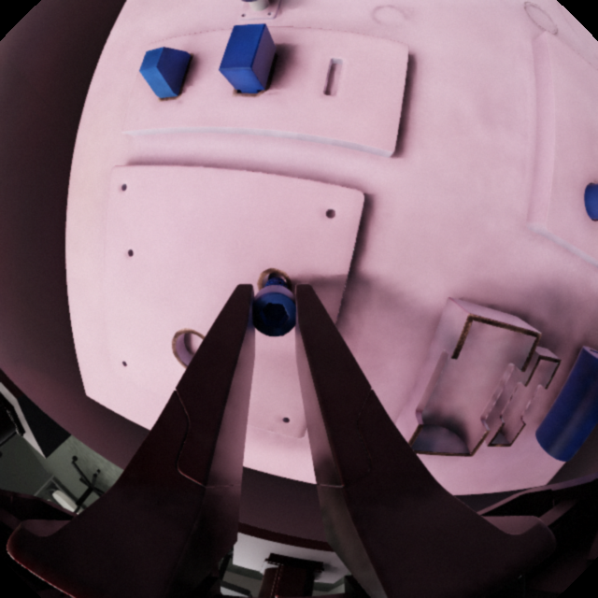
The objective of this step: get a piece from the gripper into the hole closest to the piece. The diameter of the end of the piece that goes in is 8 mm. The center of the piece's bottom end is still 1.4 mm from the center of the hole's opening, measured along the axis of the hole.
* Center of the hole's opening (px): (274, 285)
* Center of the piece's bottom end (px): (276, 287)
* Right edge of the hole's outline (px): (287, 285)
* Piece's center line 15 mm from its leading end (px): (275, 300)
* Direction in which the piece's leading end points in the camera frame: [-0.06, -0.30, 0.95]
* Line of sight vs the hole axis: 19°
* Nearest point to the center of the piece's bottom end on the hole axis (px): (273, 286)
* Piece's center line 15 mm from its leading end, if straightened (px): (265, 299)
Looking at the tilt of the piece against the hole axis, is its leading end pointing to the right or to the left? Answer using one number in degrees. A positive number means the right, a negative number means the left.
-12
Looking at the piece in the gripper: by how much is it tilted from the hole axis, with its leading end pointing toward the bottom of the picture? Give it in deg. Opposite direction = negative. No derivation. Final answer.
-1
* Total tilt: 12°
